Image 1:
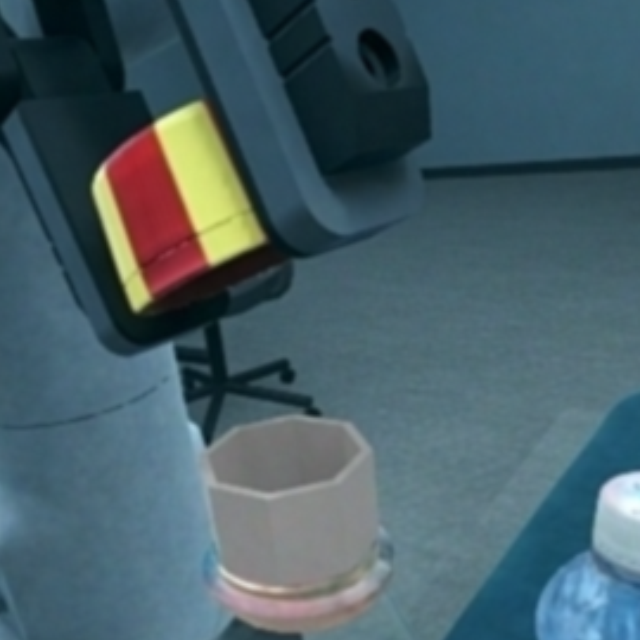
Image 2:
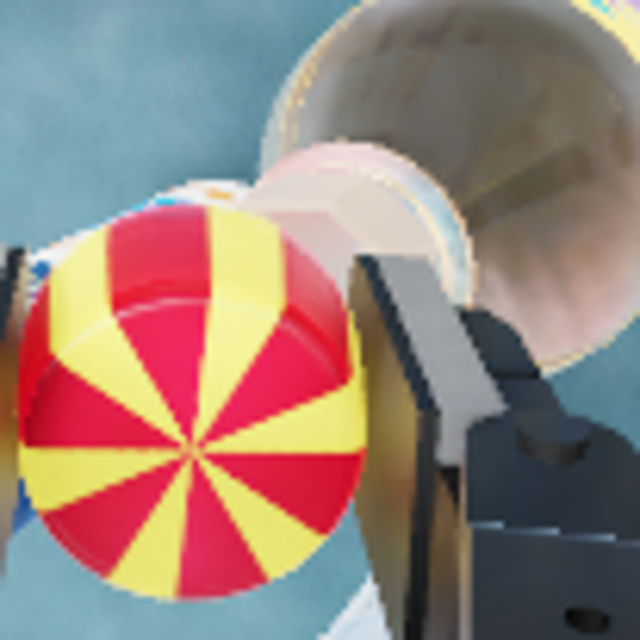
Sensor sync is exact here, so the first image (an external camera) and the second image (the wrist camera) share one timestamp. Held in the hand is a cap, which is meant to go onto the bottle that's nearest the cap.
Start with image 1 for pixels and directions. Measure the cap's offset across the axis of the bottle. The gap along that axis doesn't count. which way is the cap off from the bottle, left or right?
left

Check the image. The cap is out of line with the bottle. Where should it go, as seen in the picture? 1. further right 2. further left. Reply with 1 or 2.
1

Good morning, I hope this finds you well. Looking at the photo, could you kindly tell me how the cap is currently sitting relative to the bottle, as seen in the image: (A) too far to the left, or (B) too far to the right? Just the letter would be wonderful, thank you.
A

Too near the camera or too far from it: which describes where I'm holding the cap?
Too near the camera.

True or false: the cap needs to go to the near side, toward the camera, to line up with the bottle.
False

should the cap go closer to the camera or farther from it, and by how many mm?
farther from the camera, 1.7 mm

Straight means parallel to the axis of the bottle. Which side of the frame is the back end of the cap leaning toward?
Left

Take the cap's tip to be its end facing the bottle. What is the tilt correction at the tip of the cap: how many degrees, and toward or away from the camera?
21° away from the camera

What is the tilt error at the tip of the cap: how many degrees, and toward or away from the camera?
21° toward the camera
